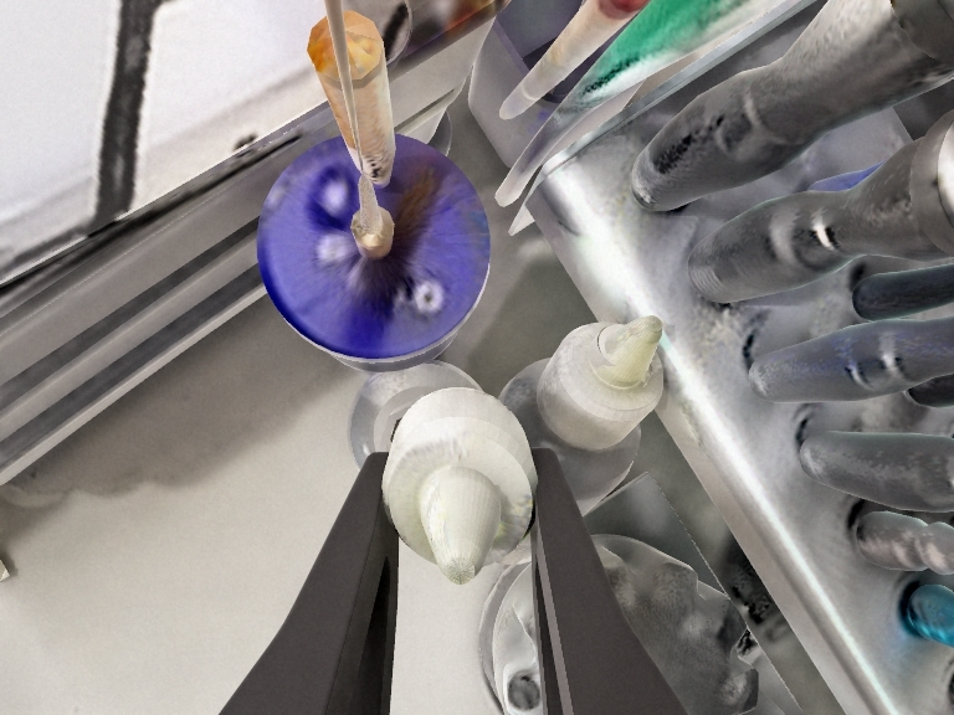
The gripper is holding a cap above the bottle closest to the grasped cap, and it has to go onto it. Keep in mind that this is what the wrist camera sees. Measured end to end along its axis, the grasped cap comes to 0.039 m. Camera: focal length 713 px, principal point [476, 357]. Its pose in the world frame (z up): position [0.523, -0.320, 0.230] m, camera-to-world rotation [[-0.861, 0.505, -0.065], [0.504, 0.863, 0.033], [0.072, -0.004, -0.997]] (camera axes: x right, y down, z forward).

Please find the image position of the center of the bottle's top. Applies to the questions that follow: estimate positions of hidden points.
[424, 446]
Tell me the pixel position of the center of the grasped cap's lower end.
[460, 452]
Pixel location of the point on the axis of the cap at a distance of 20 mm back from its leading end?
[457, 499]
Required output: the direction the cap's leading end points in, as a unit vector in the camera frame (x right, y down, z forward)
[0.00, -0.20, 0.98]
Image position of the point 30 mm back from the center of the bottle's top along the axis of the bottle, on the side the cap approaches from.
[424, 470]
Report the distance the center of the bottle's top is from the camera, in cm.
14.0 cm
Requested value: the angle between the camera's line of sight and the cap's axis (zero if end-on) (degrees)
19.2 degrees
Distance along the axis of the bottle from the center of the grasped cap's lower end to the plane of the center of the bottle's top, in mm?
Unclear from nearly end-on: probably 7 to 22 mm. A side view would help.
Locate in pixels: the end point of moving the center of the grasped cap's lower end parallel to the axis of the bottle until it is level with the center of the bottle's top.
[455, 439]
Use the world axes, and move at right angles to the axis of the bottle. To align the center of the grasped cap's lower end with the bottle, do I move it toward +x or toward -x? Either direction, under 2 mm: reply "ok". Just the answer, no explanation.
+x
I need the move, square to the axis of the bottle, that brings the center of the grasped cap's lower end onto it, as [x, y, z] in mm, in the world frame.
[5.8, -1.8, 0.0]
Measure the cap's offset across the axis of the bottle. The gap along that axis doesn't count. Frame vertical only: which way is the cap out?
Toward the top
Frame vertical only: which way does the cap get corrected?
Toward the bottom
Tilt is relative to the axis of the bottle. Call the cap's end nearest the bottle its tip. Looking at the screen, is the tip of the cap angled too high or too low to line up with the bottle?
Too high
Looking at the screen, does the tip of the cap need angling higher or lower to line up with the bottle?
Lower
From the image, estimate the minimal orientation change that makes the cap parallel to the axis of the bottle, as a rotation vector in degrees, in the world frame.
[8, -9, 0]
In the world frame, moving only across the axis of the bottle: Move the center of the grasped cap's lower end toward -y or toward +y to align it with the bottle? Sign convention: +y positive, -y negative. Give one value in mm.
-1.8
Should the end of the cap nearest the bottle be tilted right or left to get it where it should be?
left
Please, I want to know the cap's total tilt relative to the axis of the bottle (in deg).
12.5 degrees
